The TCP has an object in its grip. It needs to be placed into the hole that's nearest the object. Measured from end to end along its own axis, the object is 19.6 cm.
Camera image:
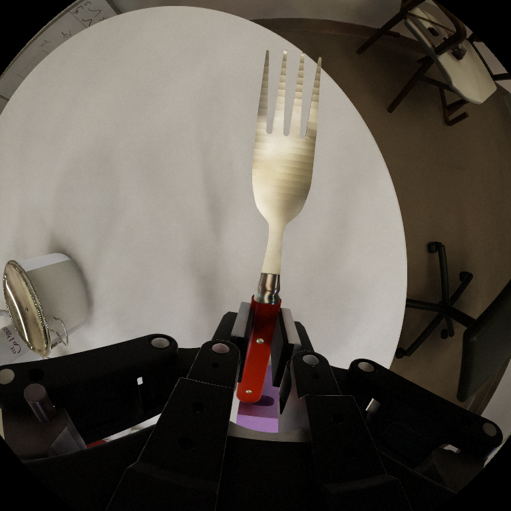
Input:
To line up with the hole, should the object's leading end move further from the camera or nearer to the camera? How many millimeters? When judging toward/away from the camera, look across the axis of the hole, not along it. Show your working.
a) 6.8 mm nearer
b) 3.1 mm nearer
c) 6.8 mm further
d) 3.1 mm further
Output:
Leading end at [247, 400], hole at [261, 400]
Gap along the axis ≈ 0.5 mm
Pushed straight in, it lands at [247, 401]
Its miss has a component of 3.0 px nearer to the camera
Scale that way ≈ 0.96 px/mm
Offset = 3.0 / 0.96 = 3.1 mm
Answer: d

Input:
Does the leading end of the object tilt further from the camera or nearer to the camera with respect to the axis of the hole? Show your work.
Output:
If it were straight, the object would be seen about 41° from end-on
It's seen about 31° from end-on
Its rear end leans 41 - 31 = 10° nearer to the camera, so its leading end points further from the camera
Answer: further
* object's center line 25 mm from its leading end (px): [250, 381]
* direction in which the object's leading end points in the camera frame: [-0.10, 0.93, 0.35]
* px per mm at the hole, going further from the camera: 0.9
